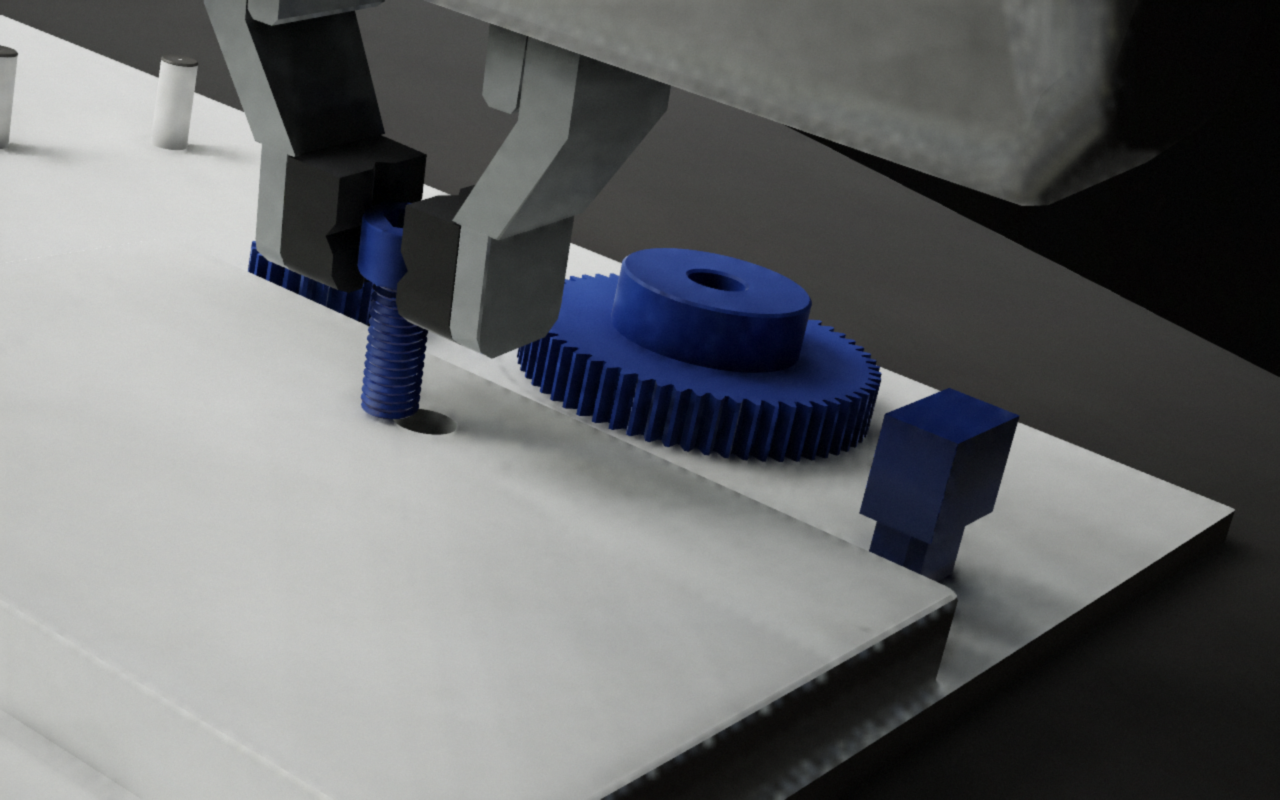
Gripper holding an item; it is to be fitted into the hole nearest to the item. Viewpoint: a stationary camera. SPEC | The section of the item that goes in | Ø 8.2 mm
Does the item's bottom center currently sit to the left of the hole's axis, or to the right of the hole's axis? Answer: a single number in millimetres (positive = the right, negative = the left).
-5.2
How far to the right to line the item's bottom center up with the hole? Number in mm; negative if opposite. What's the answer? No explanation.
5.2
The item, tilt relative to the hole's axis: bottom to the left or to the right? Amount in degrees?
3° right
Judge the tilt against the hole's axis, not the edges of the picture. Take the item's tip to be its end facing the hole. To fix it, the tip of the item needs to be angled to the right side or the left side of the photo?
It needs to be angled to the left side.
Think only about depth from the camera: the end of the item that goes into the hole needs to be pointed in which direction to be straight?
Toward the camera
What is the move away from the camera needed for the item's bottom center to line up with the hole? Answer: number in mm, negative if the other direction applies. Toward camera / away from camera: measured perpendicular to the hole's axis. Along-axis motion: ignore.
-0.4
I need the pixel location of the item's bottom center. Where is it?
(389, 406)
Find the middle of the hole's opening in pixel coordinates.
(424, 420)
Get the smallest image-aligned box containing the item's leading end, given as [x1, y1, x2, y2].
[359, 392, 418, 419]
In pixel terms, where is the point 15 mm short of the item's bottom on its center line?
(400, 309)
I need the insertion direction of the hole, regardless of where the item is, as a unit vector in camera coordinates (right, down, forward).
[-0.20, 0.92, 0.34]
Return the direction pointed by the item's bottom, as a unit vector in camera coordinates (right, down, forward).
[-0.15, 0.89, 0.43]
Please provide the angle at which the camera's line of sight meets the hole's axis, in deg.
69
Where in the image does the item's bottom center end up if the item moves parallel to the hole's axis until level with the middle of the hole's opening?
(388, 413)
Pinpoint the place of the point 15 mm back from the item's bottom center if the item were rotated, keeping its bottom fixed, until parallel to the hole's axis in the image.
(406, 306)
